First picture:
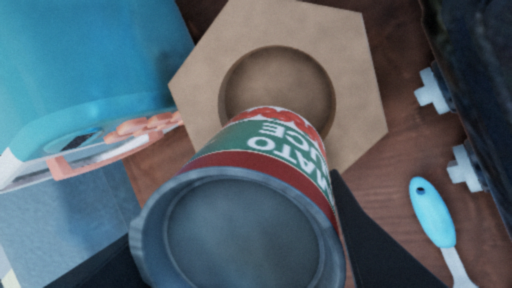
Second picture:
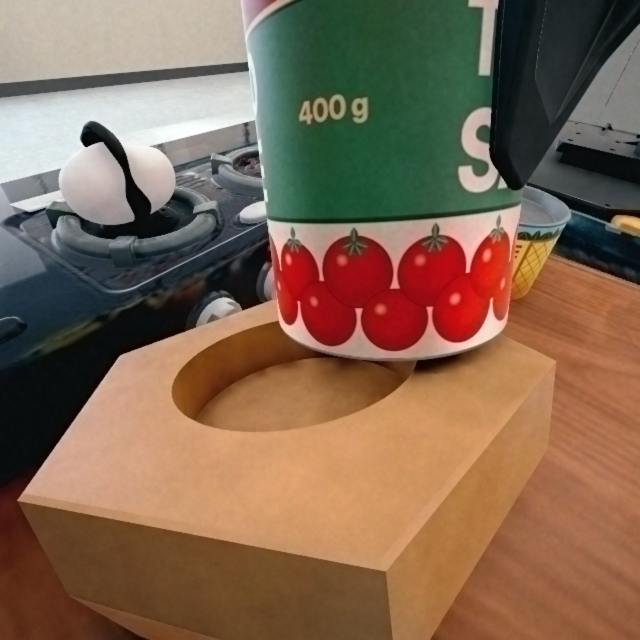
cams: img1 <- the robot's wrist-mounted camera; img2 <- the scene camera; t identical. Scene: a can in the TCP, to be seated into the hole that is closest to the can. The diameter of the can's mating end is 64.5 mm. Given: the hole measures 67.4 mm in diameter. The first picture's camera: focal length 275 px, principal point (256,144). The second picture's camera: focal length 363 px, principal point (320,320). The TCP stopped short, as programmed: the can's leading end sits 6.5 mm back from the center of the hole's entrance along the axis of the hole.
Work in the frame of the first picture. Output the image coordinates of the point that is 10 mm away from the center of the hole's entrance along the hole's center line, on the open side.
(274,111)

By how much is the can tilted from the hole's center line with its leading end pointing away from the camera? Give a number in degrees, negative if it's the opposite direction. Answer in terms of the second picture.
+1

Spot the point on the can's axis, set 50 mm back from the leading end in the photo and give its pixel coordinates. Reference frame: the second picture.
(386,124)

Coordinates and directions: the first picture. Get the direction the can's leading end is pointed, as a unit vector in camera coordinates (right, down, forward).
[0.17, -0.34, 0.93]

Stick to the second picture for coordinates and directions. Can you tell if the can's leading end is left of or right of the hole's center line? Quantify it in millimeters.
right, 28.1 mm

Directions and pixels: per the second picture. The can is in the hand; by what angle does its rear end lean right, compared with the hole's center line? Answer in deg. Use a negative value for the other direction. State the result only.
+4

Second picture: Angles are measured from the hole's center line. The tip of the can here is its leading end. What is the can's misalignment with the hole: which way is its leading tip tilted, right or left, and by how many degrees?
Left, 4 degrees

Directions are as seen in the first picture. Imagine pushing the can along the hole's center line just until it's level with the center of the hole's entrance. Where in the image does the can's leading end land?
(269,156)

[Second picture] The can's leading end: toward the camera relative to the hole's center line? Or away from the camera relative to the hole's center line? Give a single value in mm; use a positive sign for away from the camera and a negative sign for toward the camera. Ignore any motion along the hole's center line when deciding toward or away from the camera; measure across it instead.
+10.2

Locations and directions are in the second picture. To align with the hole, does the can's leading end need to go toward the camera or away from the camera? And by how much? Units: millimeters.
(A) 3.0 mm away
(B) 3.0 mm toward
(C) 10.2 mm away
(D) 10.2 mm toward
D

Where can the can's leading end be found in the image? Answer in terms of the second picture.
(386,311)

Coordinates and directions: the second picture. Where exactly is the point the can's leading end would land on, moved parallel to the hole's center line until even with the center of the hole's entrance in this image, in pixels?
(388,331)

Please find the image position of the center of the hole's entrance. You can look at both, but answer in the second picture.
(295,356)

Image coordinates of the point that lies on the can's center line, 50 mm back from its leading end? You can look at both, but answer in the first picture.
(253,208)

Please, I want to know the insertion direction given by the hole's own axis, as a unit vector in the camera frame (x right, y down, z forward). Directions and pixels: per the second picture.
[0.13, 0.93, 0.34]

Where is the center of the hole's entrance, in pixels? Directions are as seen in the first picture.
(275,107)

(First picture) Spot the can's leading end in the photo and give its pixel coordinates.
(268,160)
